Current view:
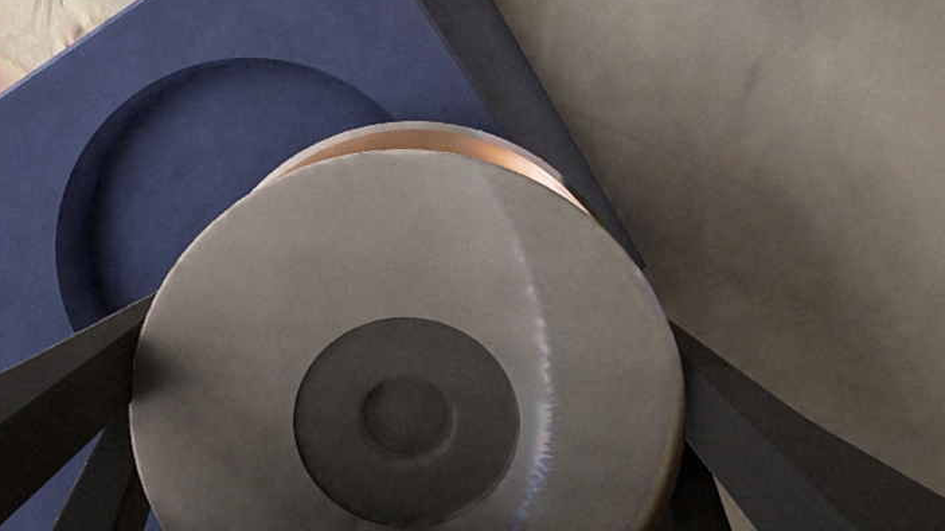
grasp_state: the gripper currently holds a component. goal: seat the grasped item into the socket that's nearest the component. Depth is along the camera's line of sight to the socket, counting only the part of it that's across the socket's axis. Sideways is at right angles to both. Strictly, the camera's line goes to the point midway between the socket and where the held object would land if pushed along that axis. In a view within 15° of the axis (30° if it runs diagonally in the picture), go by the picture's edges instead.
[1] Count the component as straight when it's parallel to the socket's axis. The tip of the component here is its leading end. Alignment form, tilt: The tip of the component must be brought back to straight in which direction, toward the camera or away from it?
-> The tip must be brought back 5° away from the camera.
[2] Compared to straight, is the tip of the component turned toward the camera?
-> Yes
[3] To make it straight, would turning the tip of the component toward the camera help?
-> No
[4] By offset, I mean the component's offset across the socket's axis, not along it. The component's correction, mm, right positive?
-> -31 mm
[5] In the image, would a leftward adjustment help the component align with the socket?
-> Yes
